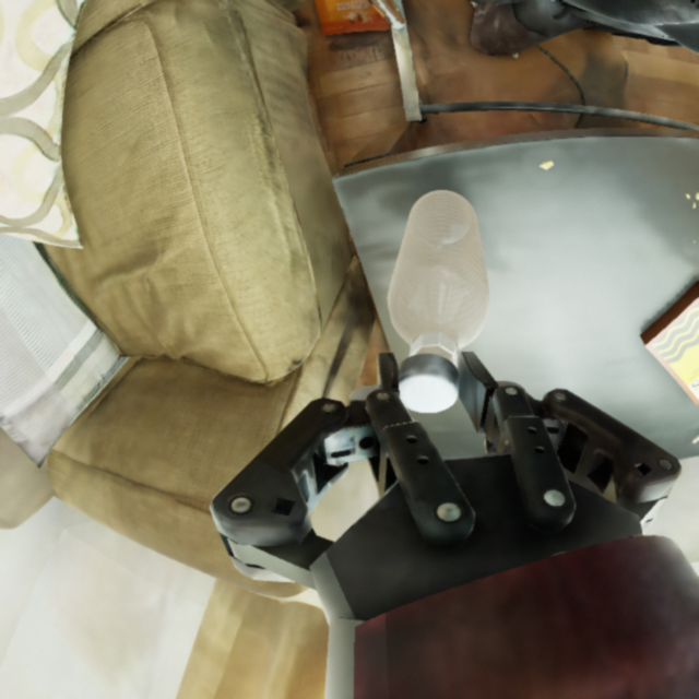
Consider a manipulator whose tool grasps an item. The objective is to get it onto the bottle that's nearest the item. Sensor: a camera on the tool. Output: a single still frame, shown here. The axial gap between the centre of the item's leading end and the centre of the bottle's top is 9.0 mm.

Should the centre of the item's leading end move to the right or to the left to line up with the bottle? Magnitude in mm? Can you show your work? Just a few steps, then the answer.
Leading end at (427, 374), bottle at (433, 362)
Gap along the axis ≈ 9.0 mm
Pushed straight on, it lands at (428, 361)
Its miss has a component of 4.1 px to the left
Scale that way ≈ 1.99 px/mm
Offset = 4.1 / 1.99 = 2.1 mm
=> Right, 2.1 mm
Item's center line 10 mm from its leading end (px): (426, 390)
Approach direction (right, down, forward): [0.23, -0.66, 0.72]
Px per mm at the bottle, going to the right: 2.0
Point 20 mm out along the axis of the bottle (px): (430, 391)
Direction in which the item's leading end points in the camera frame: [0.21, -0.71, 0.68]
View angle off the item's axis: 49 degrees
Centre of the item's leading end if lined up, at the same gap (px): (431, 374)
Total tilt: 4 degrees
